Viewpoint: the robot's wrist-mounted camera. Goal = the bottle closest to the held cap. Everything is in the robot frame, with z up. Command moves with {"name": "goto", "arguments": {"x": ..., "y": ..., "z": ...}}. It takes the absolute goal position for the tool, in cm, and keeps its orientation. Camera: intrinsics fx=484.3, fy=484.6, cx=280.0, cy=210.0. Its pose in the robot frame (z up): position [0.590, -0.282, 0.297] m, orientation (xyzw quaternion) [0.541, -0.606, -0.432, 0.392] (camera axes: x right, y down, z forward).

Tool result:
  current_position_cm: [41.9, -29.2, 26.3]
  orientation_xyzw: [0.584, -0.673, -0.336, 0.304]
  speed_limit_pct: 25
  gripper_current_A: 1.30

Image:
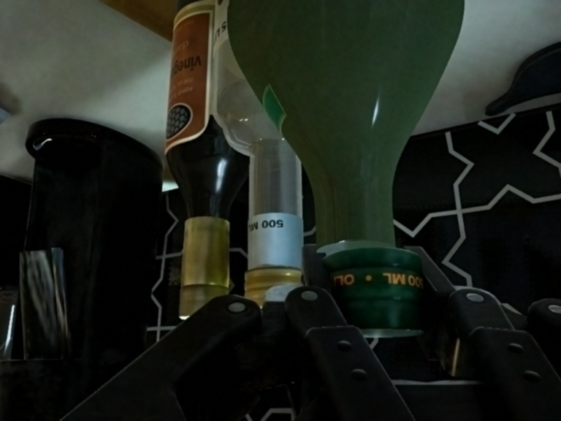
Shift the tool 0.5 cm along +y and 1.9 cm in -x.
{"name": "goto", "arguments": {"x": 40.0, "y": -28.7, "z": 26.3}}
